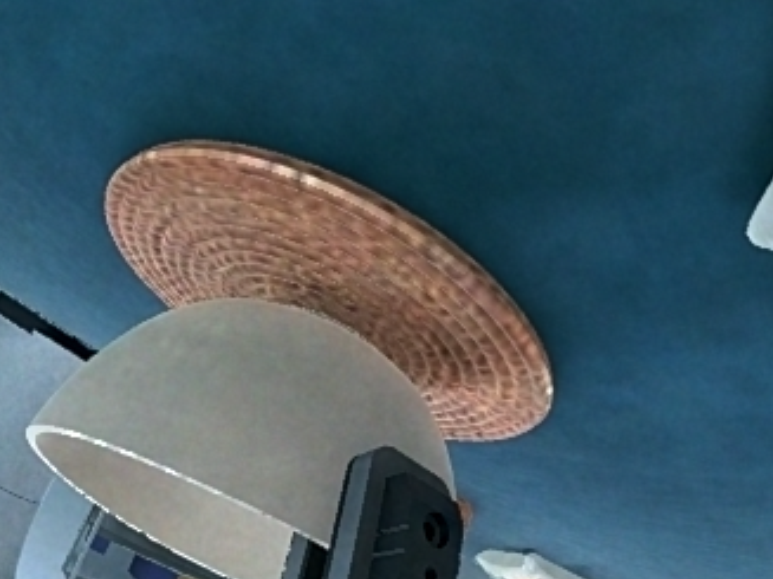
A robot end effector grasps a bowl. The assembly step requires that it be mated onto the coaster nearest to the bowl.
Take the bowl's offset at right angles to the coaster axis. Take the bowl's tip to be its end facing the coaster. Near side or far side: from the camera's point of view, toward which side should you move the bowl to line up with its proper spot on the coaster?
Far side
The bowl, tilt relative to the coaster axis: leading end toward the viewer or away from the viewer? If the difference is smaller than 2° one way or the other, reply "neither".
away
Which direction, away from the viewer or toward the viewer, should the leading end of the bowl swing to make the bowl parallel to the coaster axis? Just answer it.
toward
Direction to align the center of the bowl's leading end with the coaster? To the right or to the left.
left
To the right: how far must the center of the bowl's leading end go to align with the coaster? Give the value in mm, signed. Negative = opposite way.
-6.0
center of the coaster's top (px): [308, 332]
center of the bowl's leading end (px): [315, 361]
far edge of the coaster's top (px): [284, 385]
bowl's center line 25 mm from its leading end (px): [281, 430]
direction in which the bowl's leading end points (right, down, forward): [0.35, -0.81, 0.48]
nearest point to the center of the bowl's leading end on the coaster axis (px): [292, 363]
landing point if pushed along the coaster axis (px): [332, 328]
